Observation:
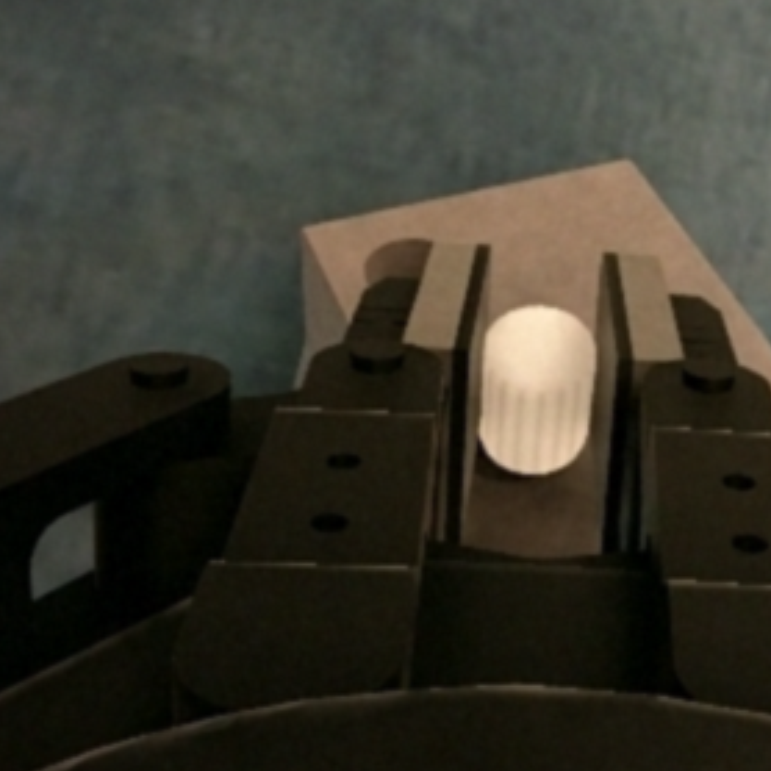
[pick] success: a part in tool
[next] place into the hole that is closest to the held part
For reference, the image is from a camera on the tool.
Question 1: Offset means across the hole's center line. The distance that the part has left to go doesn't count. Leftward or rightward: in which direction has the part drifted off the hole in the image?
Rightward
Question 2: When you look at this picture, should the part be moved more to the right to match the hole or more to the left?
left
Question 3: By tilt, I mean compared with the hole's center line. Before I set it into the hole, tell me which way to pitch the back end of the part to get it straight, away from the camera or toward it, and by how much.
Away from the camera by 7°
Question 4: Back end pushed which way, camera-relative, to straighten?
Away from the camera.
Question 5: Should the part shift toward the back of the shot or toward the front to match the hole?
Toward the back
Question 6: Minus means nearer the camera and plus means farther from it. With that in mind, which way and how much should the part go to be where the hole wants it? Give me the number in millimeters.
+4 mm
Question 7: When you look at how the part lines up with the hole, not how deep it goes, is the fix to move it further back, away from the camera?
Yes
